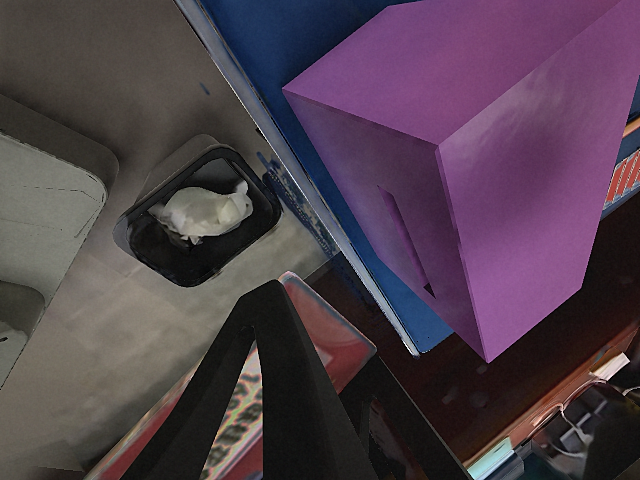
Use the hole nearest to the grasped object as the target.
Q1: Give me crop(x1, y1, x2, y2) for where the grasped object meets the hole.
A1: crop(140, 90, 530, 480)
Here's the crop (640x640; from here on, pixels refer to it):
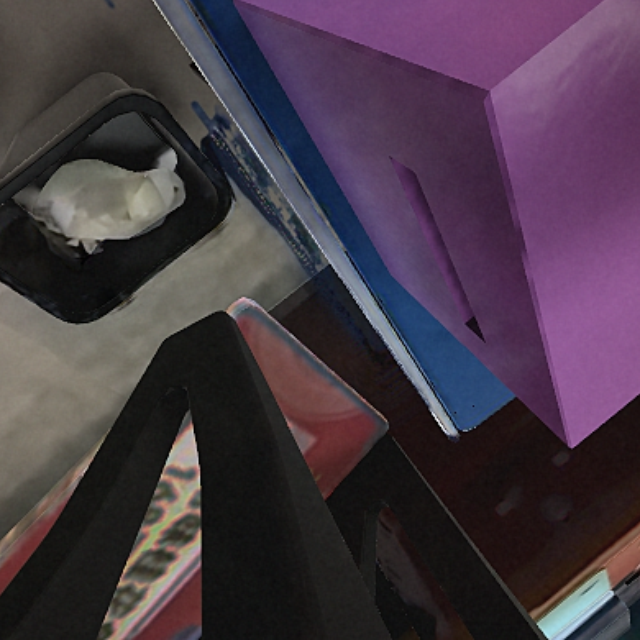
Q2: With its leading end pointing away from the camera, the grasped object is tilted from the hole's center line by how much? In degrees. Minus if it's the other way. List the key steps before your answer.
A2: If it were straight, the grasped object would be seen about 94° from end-on
It's seen about 93° from end-on
Its tail end leans 94 - 93 = 1° closer to the camera, so its leading end points farther from the camera
Answer: 1
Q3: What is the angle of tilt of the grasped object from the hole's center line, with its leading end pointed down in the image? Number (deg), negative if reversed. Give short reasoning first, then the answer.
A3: Leading end at x=329, y=369
50 mm back along its center line: x=164, y=544
If it were straight, that would be at x=148, y=514
The difference has a component of 34.2 px down in the image
At about 4.94 px/mm, that's 34.2 / 4.94 = 6.9 mm
Its tail end leans asin(6.9 / 50) = 8° that way, so its leading end points up in the image
Answer: -8
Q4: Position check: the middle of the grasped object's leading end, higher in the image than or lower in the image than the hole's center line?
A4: lower
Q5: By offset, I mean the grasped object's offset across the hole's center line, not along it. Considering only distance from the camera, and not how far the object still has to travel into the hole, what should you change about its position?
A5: Move it farther from the camera
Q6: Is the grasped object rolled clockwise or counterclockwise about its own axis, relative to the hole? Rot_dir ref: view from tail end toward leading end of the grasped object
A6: counterclockwise
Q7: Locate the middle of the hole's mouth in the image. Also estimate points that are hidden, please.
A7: x=445, y=265
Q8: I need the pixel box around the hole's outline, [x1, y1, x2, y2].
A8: [388, 155, 486, 343]
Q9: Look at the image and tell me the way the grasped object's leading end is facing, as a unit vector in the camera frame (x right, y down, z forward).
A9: [0.70, -0.71, 0.08]
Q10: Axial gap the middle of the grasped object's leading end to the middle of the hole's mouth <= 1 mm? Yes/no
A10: no
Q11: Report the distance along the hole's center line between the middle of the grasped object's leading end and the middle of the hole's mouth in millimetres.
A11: 34.6 mm
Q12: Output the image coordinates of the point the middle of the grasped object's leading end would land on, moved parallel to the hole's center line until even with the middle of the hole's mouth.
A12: x=453, y=270
